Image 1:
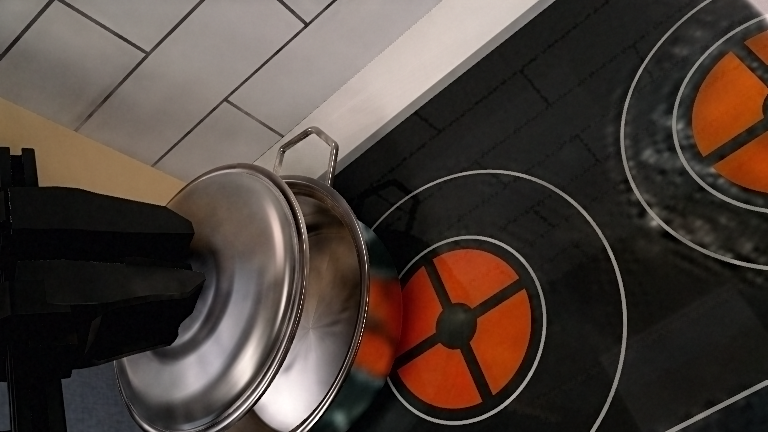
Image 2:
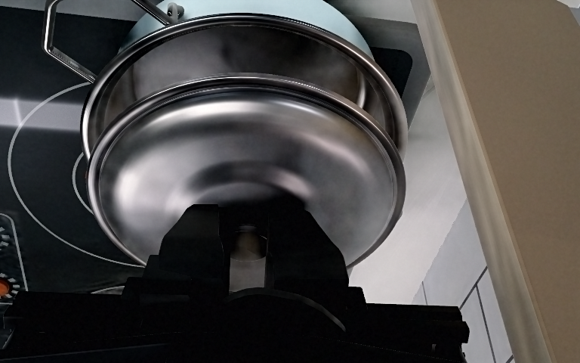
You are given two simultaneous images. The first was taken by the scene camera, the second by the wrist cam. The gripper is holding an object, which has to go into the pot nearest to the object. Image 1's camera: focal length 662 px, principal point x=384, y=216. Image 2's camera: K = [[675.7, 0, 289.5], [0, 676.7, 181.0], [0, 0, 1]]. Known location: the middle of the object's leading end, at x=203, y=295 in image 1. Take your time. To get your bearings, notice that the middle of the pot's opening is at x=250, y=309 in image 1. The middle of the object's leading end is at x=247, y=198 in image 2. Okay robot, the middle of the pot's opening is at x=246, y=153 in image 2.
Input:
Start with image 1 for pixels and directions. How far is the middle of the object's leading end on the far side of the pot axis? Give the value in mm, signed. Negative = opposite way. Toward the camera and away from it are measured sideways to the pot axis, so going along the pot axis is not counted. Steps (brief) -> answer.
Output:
Image 1: leading end at x=203, y=295, pot at x=250, y=309
Image 2: leading end at x=247, y=198, pot at x=246, y=153
Let g be the gap along the axis, d the offset away from image 1's camera, and s the offset downward in image 1
s ≈ 0.2 mm
In image 1 it looks 15.2 mm out along the axis: 0.76 g + 0.65 d = 15.2
In image 2 it looks 12.9 mm out along the axis: 0.7 g - 0.46 d - 0.54 s = 12.9
Solving: g = 19.2 mm, d = 0.9 mm
=> 0.9

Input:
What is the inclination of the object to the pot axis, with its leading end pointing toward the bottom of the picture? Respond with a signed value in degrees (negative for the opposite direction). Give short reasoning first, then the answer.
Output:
Leading end at x=203, y=295
10 mm back along its center line: x=178, y=288
If it were straight, that would be at x=178, y=288
The difference has a component of 0.8 px toward the bottom of the picture
At about 3.31 px/mm, that's 0.8 / 3.31 = 0.2 mm
Its back end leans asin(0.2 / 10) = 1° that way, so its leading end points toward the top of the picture
=> -1

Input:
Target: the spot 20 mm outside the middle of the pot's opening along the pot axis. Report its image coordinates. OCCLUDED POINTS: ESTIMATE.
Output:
x=204, y=295

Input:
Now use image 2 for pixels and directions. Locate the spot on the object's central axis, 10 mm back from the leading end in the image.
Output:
x=247, y=225

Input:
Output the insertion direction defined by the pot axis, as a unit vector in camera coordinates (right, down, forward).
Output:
[-0.03, -0.73, 0.68]

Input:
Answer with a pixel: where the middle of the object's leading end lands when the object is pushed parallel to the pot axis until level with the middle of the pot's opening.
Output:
x=248, y=151

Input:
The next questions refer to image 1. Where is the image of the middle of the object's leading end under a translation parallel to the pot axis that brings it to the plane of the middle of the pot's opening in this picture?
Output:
x=247, y=309
